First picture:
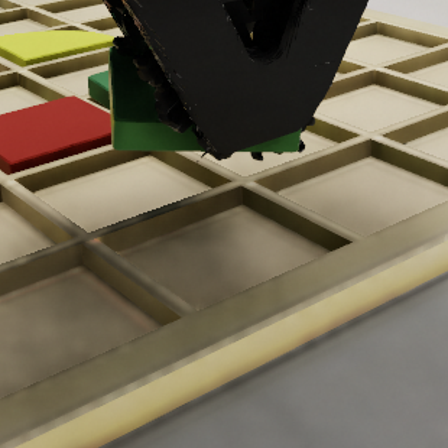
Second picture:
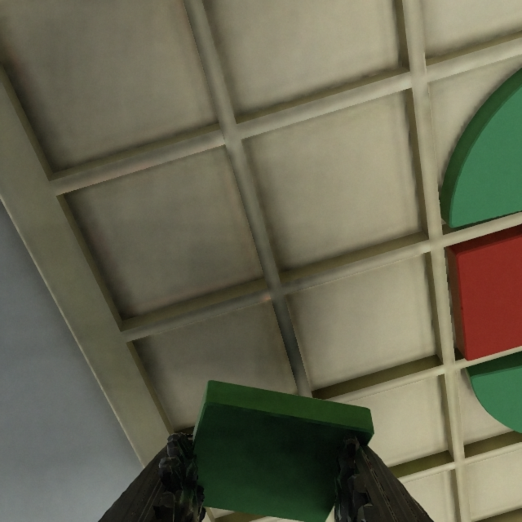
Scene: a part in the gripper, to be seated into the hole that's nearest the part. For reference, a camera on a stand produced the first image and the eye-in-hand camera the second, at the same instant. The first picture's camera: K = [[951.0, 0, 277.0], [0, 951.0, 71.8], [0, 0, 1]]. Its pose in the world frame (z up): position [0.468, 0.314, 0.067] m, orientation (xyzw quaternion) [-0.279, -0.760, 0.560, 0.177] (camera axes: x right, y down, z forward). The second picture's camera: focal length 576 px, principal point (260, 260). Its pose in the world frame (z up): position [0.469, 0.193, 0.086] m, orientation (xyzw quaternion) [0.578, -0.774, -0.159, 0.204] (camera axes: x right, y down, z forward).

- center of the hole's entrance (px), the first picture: (222, 240)
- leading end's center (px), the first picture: (197, 110)
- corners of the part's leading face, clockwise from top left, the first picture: (107, 72), (267, 77), (299, 153), (112, 151)
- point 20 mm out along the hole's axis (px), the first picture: (214, 114)
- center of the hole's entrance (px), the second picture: (219, 376)
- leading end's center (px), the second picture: (270, 444)
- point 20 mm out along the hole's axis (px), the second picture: (227, 457)
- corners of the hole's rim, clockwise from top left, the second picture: (123, 341), (271, 298), (304, 407), (173, 444)
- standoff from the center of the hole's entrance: 18.3 mm
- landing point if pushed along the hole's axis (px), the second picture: (256, 372)
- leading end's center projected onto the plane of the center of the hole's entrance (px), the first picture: (205, 221)

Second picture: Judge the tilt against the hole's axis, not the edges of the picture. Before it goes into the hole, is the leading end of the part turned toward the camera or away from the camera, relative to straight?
toward

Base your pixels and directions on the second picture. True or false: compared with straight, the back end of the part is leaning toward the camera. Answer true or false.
false

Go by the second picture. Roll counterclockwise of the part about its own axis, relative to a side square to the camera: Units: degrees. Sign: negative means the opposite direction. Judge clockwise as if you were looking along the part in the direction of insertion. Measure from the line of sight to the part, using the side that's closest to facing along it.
-14

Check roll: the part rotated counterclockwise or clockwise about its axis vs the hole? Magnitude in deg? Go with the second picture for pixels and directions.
28° clockwise

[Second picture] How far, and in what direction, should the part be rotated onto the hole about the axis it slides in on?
28 degrees counterclockwise

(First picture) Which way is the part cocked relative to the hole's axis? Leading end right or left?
left

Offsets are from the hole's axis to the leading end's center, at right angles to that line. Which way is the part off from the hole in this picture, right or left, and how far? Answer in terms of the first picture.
Left, 2.4 mm

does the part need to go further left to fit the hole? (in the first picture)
no
